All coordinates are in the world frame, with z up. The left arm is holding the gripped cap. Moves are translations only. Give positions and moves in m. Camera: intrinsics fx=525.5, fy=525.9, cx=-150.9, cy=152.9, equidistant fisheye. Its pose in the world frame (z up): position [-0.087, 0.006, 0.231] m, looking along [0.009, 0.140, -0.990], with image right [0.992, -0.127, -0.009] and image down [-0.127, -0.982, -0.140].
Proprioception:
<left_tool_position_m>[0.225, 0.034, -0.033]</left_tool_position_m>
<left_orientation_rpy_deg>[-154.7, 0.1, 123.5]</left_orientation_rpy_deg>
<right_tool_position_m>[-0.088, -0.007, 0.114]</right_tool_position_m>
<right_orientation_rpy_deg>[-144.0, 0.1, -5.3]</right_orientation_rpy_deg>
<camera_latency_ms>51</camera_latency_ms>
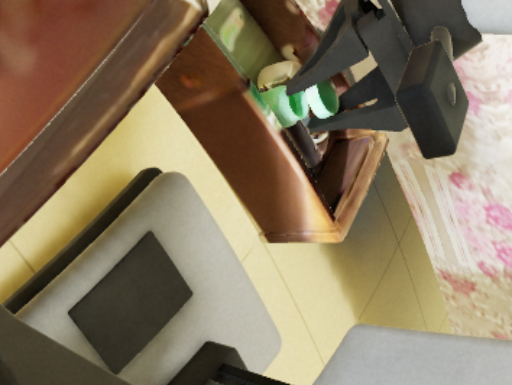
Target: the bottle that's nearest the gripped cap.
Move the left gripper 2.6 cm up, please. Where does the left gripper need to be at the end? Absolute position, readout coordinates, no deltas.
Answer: [0.225, 0.034, -0.007]
